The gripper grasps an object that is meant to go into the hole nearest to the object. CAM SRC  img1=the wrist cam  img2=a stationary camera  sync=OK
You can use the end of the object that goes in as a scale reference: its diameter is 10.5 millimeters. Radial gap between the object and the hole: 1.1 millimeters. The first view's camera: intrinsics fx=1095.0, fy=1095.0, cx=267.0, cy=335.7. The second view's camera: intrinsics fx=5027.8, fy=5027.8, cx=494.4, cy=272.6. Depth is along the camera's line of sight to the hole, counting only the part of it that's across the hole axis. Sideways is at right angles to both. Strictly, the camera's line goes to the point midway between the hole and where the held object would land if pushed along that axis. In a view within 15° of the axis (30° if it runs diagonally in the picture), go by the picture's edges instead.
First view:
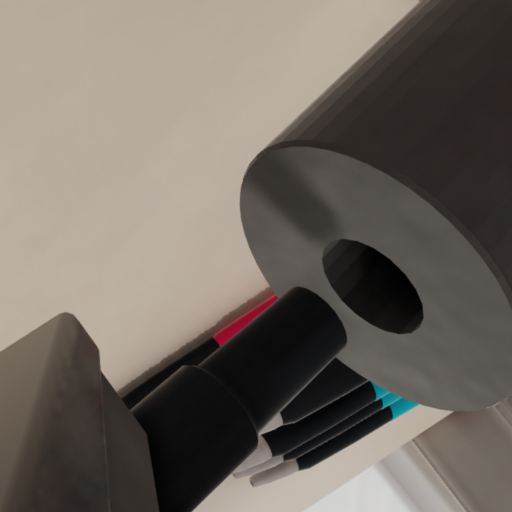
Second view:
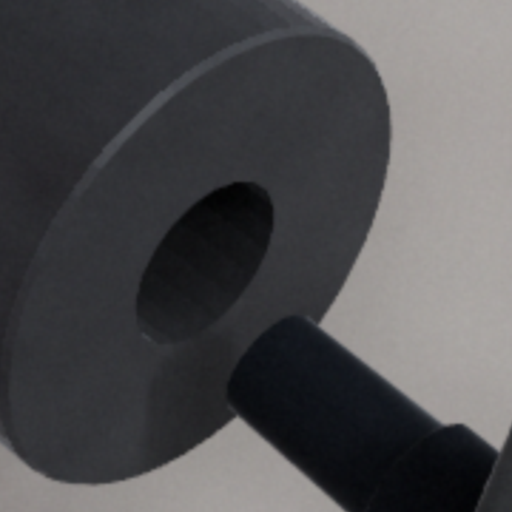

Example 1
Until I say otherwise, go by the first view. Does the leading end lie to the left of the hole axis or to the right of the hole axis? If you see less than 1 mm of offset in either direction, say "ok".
left
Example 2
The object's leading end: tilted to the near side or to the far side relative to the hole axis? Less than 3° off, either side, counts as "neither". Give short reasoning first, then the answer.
Leading end at (316, 319)
20 mm back along its center line: (171, 450)
If it were straight, that would be at (183, 463)
The difference has a component of 0.5 px to the near side
At about 3.31 px/mm, that's 0.5 / 3.31 = 0.2 mm
Its rear end leans asin(0.2 / 20) = 1° that way, so its leading end points to the far side
So: neither
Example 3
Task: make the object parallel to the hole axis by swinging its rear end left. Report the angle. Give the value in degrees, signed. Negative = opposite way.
-5
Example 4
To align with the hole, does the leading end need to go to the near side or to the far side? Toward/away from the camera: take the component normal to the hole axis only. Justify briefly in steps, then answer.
The first view: leading end at (316, 319), hole at (371, 287)
The second view: leading end at (269, 363), hole at (205, 263)
Let g be the gap along the axis, d the offset away from the first view's camera, and s the offset to the right in the first view
s ≈ -2.0 mm
In the first view it looks 6.0 mm out along the axis: 0.86 g + 0.51 d + 0.01 s = 6.0
In the second view it looks 2.8 mm across the axis (down is positive): -0.87 d - 0.49 s = 2.8
Solving: g = 8.2 mm, d = -2.1 mm
So: far side
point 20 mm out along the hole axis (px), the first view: (250, 421)
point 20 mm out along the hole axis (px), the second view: (417, 422)
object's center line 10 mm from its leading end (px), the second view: (374, 451)
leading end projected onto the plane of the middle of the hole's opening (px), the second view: (184, 299)
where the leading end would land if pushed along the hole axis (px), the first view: (364, 267)
